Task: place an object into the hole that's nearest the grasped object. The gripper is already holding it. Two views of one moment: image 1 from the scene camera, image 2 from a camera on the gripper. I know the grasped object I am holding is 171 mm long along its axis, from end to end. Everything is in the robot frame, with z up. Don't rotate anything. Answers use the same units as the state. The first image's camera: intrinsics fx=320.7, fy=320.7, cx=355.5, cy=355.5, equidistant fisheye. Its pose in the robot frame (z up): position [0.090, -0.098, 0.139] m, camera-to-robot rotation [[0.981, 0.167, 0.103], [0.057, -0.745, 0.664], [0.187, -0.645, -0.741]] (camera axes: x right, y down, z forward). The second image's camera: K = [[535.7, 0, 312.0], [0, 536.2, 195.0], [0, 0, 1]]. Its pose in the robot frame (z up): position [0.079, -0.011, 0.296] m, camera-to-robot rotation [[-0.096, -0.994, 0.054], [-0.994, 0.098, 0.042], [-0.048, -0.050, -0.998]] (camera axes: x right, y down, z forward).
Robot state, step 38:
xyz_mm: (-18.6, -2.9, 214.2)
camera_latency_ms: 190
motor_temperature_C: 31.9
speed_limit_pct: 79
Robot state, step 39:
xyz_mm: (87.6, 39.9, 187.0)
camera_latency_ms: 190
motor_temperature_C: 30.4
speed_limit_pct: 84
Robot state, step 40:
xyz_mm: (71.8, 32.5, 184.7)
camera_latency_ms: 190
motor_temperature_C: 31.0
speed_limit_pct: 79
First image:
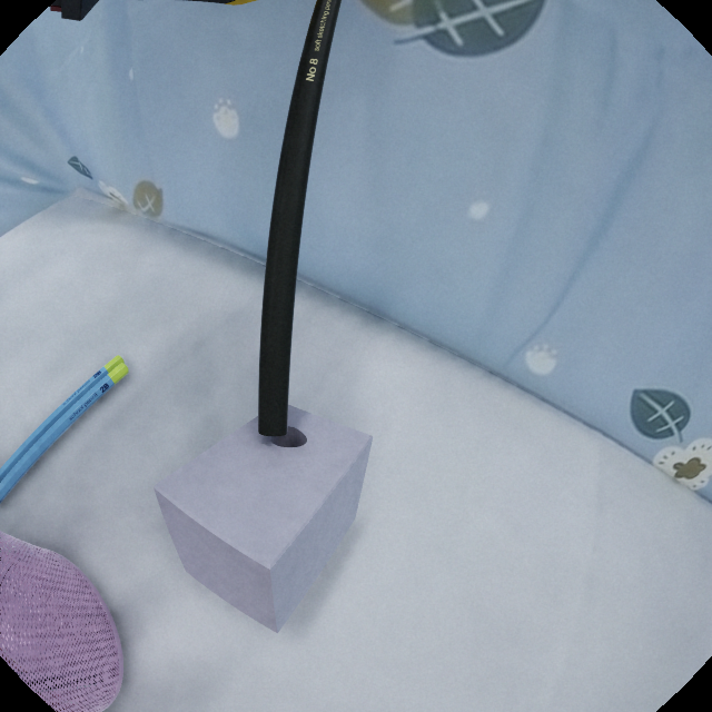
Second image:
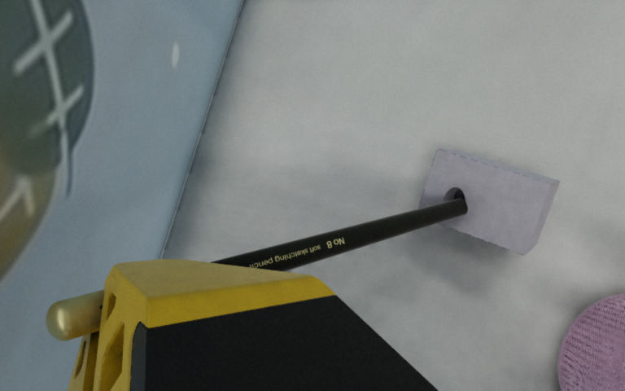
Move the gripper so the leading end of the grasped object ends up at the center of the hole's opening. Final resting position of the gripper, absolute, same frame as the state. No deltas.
(75.7, 33.4, 180.7)

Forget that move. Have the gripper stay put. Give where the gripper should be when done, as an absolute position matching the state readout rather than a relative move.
(71.8, 32.5, 184.7)

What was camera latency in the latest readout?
190 ms

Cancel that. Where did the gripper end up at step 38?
(-18.6, -2.9, 214.2)

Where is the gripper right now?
(71.8, 32.5, 184.7)
